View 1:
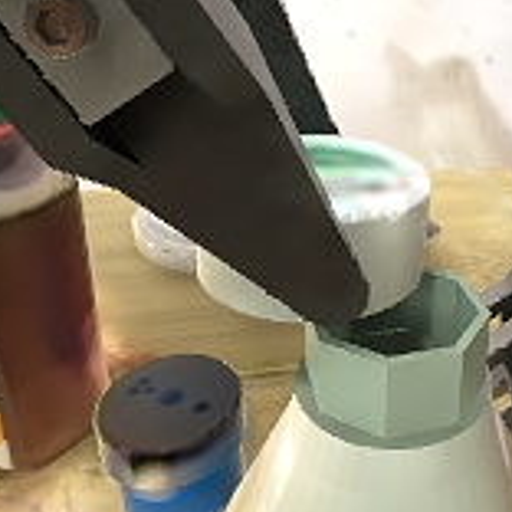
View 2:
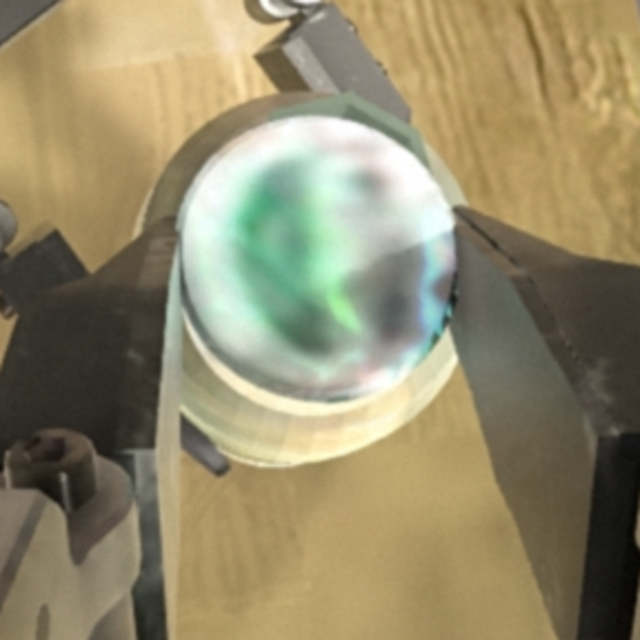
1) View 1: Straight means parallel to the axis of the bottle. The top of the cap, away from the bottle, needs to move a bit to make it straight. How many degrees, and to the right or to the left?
3° to the left
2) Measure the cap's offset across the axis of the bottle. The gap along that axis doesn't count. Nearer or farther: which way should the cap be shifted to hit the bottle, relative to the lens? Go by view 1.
Nearer
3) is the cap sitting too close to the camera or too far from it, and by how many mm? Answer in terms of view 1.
too far from the camera, 3.9 mm
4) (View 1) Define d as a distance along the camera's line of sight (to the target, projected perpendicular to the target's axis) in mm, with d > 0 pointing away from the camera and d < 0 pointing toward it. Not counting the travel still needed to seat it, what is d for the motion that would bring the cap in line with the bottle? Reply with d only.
-3.9
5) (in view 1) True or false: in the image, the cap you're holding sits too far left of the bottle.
True
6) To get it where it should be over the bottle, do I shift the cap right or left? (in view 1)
right
